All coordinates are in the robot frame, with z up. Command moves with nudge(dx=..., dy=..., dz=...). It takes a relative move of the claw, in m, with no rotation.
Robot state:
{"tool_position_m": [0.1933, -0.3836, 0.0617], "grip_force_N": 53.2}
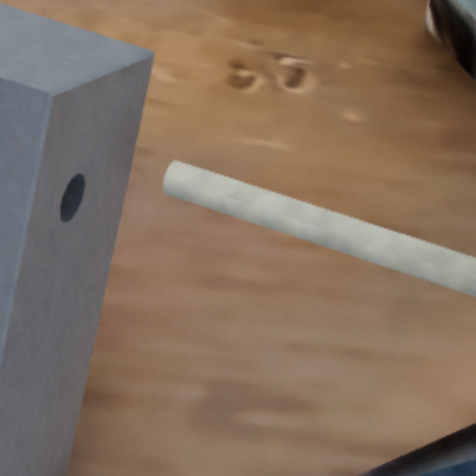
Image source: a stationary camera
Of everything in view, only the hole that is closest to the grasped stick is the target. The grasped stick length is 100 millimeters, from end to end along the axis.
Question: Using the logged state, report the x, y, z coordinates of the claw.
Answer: [0.1933, -0.3836, 0.0617]

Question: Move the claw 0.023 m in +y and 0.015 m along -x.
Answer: nudge(dx=-0.0150, dy=0.0230, dz=0.0000)
